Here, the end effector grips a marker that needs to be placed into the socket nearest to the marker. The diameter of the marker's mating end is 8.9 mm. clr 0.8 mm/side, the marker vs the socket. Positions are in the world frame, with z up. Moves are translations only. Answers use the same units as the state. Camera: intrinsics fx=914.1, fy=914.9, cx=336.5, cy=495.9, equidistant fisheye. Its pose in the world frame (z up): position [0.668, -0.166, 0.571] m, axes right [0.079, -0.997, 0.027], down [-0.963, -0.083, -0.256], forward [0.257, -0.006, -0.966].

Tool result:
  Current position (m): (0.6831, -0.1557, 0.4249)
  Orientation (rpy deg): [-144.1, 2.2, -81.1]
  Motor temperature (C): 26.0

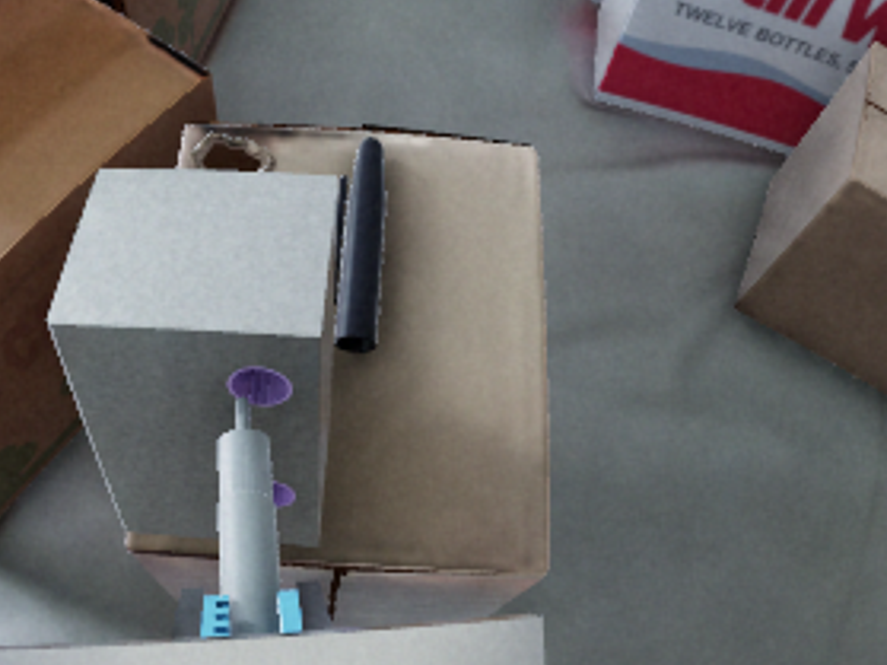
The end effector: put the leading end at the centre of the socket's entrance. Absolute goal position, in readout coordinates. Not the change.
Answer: (0.6862, -0.1585, 0.4230)
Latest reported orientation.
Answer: [-144.1, 2.2, -81.1]
